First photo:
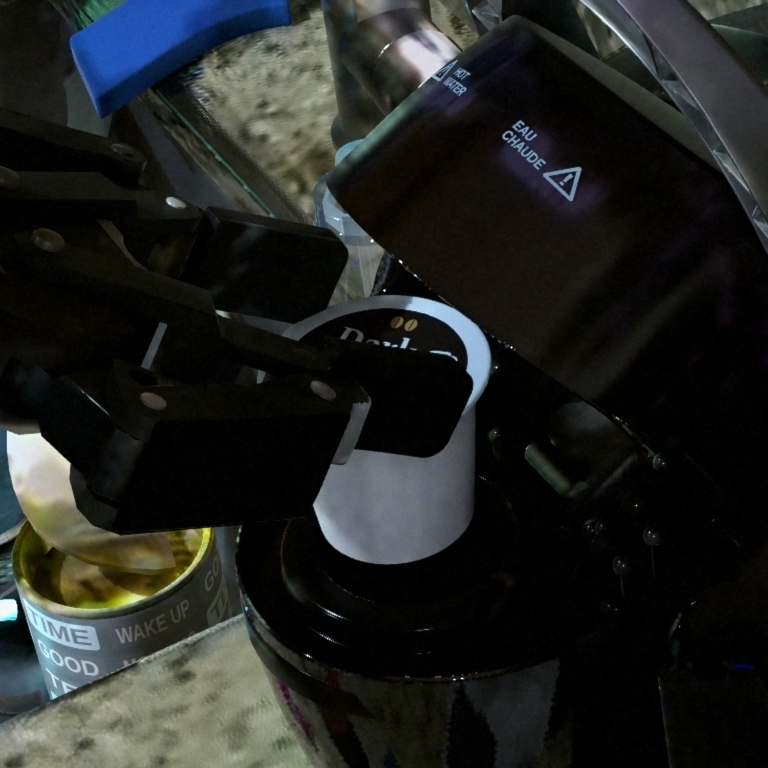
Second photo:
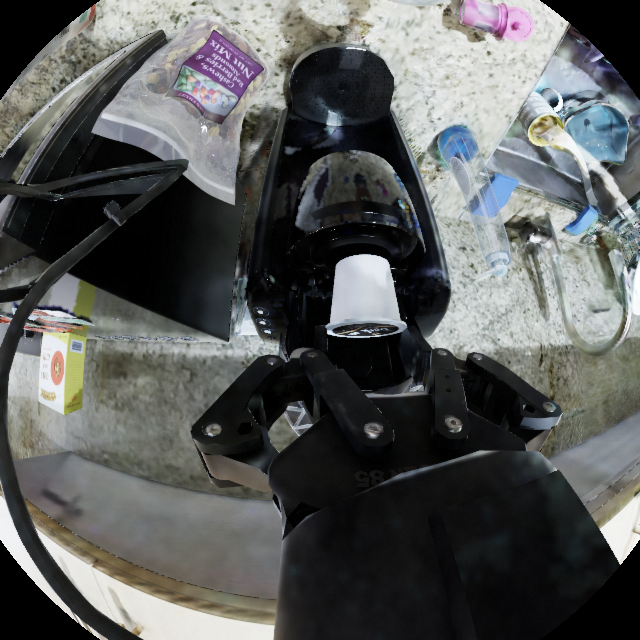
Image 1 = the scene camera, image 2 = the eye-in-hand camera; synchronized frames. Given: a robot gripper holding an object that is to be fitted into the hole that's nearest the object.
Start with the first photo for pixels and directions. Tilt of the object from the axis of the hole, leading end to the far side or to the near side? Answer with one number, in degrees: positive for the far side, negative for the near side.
0

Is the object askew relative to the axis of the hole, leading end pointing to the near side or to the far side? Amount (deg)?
0 degrees

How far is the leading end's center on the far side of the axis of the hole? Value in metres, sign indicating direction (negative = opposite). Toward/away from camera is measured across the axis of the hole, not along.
+0.0017

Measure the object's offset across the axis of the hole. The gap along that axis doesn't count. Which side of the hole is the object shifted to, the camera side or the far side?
The far side, 1.7 mm.

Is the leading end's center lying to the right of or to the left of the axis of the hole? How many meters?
Left, 0.0035 m
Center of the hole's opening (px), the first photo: (416, 533)
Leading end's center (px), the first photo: (397, 510)
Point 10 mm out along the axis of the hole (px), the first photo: (411, 501)
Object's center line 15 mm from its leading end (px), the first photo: (389, 461)
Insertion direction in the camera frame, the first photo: [0.12, 0.77, 0.63]
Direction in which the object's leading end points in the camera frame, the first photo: [0.12, 0.76, 0.64]
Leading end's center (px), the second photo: (362, 266)
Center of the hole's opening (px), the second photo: (357, 259)
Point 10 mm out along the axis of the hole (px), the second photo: (358, 273)
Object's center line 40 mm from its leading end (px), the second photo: (365, 325)
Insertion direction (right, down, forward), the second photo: [-0.01, -0.97, 0.22]
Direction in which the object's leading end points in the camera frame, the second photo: [0.00, -0.97, 0.23]
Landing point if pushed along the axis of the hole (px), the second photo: (361, 258)
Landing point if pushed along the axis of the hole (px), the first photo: (400, 530)
